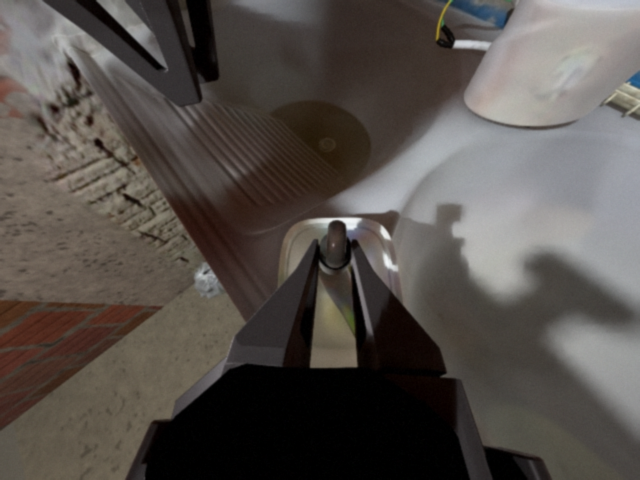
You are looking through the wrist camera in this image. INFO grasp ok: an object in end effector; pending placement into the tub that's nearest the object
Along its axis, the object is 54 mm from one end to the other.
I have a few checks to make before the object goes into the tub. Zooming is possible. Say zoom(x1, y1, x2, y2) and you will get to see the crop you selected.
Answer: zoom(270, 90, 620, 440)
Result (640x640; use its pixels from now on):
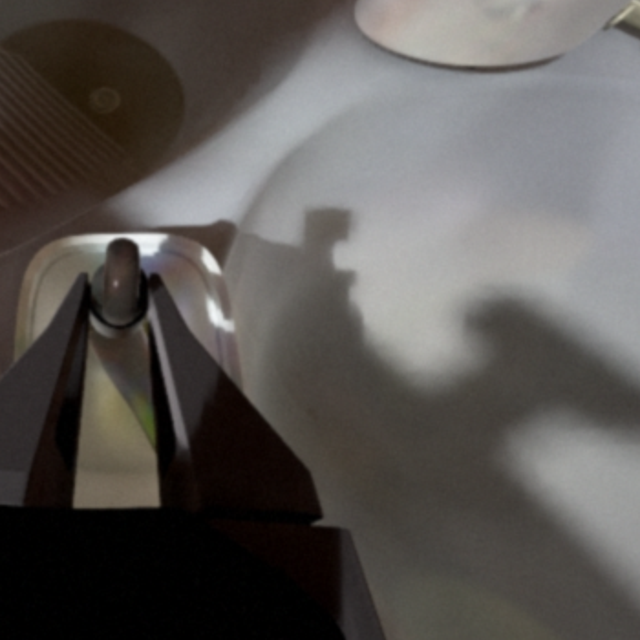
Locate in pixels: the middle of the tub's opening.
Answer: (125, 363)
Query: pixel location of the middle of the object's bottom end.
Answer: (117, 310)
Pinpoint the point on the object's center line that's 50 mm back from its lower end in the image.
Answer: (122, 268)
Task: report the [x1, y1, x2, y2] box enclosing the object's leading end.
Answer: [88, 283, 145, 339]
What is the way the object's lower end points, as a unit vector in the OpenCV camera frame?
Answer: [0.04, 0.33, 0.94]
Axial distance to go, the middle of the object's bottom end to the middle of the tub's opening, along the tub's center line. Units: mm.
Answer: Hard to tell from nearly end-on: roughly 0 to 10 mm. A look from the side would help.
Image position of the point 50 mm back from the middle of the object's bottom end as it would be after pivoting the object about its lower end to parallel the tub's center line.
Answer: (122, 266)
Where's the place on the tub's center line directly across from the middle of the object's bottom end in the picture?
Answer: (125, 363)
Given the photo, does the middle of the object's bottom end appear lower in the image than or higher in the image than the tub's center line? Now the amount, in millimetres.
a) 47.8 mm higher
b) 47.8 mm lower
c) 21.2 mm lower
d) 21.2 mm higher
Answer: d
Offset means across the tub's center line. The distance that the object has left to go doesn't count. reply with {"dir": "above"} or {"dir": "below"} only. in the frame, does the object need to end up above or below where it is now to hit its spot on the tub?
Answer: {"dir": "below"}
